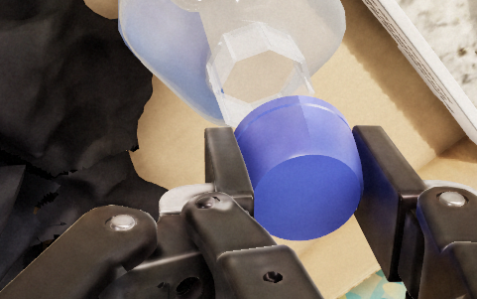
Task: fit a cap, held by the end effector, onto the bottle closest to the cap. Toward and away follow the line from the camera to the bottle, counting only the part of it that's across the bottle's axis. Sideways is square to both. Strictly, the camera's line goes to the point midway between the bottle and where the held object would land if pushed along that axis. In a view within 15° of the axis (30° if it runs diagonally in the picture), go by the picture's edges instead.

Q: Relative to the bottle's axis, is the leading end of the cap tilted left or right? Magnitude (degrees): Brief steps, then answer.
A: Leading end at (289, 146)
20 mm back along its center line: (305, 195)
If it were straight, that would be at (309, 190)
The difference has a component of 5.7 px left
At about 4.37 px/mm, that's 5.7 / 4.37 = 1.3 mm
Its rear end leans asin(1.3 / 20) = 4° that way, so its leading end points right
=> right, 4 deg
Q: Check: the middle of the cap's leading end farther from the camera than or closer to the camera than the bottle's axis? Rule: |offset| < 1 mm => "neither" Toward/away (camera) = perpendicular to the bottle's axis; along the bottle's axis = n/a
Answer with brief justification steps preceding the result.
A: Leading end at (289, 146), bottle at (264, 91)
Gap along the axis ≈ 5.4 mm
Pushed straight on, it lands at (284, 136)
Its miss has a component of 49.0 px farther from the camera
Scale that way ≈ 3.36 px/mm
Offset = 49.0 / 3.36 = 14.6 mm
=> farther
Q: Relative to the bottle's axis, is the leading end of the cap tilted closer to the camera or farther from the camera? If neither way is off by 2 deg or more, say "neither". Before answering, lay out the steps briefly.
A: Leading end at (289, 146)
20 mm back along its center line: (305, 195)
If it were straight, that would be at (309, 190)
The difference has a component of 3.4 px farther from the camera
At about 3.54 px/mm, that's 3.4 / 3.54 = 1.0 mm
Its rear end leans asin(1.0 / 20) = 3° that way, so its leading end points closer to the camera
=> closer
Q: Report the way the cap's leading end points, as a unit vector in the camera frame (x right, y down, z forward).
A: [-0.04, -0.51, 0.86]
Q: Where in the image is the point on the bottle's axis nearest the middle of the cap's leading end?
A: (269, 101)
